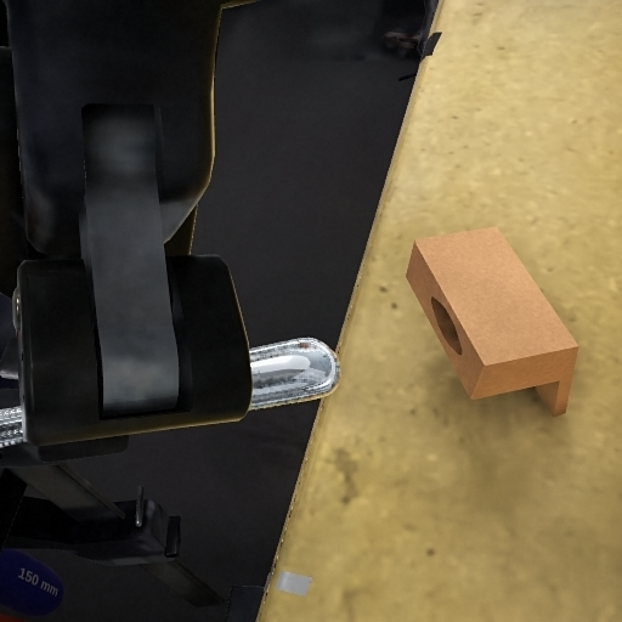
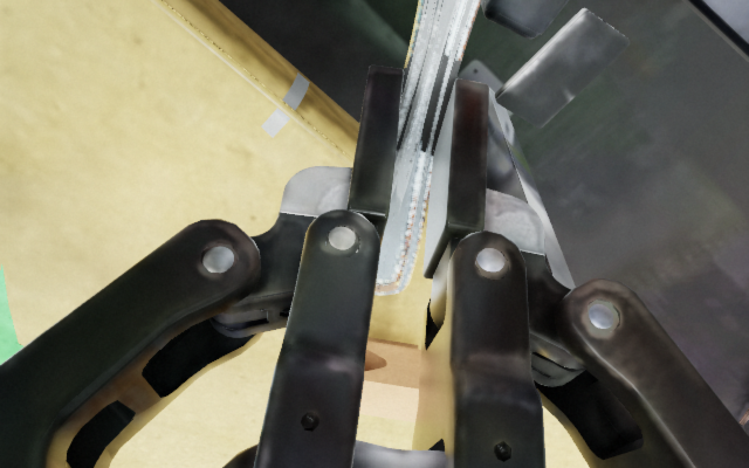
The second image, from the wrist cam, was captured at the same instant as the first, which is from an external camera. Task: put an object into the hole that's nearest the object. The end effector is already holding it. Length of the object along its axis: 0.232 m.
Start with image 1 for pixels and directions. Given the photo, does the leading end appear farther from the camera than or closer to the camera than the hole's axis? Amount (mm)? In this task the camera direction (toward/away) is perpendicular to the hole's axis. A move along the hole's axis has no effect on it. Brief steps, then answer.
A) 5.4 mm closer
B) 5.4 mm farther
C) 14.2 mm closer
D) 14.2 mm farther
Image 1: leading end at (339, 361), hole at (446, 325)
Image 2: leading end at (371, 292), hole at (356, 358)
Let g be the gap along the axis, d the offset away from image 1's camera, and s the offset downward in image 1
s ≈ 4.3 mm
In image 1 it looks 31.2 mm out along the axis: 0.91 g + 0.41 d = 31.2
In image 2 it looks 21.0 mm out along the axis: 0.47 g + 0.78 d + 0.42 s = 21.0
Solving: g = 31.8 mm, d = 5.4 mm
Answer: B
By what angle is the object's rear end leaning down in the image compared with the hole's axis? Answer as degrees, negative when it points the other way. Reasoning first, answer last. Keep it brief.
Leading end at (339, 361)
50 mm back along its center line: (161, 396)
If it were straight, that would be at (161, 396)
The difference has a component of 0.4 px up in the image
At about 3.77 px/mm, that's 0.4 / 3.77 = 0.1 mm
Its rear end leans asin(0.1 / 50) = 0° that way
Answer: 0
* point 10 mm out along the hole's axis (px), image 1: (414, 331)
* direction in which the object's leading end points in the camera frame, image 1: [0.95, -0.17, 0.25]
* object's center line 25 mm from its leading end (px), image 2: (385, 243)
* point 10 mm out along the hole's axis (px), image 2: (360, 345)
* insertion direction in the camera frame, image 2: [-0.16, 0.64, 0.76]
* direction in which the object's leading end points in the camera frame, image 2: [-0.15, 0.63, 0.76]
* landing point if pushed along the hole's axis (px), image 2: (358, 341)
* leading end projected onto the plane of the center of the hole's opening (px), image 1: (441, 341)
